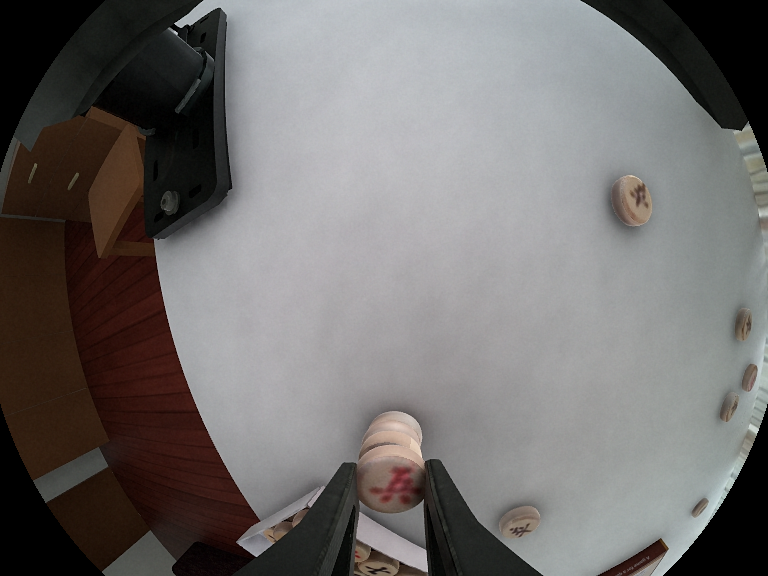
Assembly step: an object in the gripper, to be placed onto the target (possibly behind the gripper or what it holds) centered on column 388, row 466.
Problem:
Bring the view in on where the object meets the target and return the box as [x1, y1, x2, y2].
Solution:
[320, 410, 440, 530]
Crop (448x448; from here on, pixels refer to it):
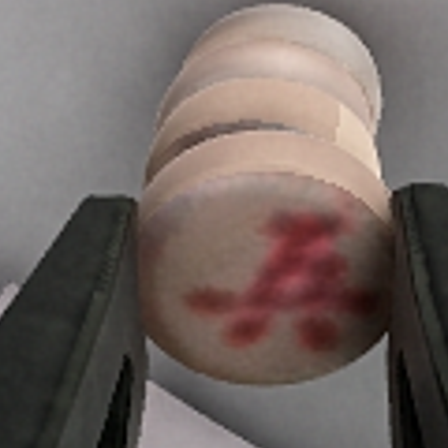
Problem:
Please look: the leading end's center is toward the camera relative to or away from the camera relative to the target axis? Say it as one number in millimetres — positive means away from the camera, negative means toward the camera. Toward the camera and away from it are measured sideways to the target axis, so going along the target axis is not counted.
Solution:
-5.9
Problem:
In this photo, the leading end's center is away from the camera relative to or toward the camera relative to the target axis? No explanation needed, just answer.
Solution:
Toward
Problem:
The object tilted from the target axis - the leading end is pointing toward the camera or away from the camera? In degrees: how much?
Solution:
Away, 12.0°
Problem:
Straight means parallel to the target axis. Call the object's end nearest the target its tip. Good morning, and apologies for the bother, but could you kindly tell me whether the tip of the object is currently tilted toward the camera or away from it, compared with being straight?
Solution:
Away
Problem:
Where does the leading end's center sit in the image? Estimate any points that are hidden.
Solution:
(266, 237)
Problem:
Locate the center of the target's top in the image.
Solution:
(256, 212)
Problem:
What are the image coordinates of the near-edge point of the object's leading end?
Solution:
(286, 125)
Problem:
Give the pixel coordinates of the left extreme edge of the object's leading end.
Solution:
(135, 216)
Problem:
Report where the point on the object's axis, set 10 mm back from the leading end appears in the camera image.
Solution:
(265, 289)
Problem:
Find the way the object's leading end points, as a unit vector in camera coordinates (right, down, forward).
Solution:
[0.04, 0.14, 0.99]
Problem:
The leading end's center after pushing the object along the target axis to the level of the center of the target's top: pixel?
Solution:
(278, 175)
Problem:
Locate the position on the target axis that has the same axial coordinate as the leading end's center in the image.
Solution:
(243, 274)
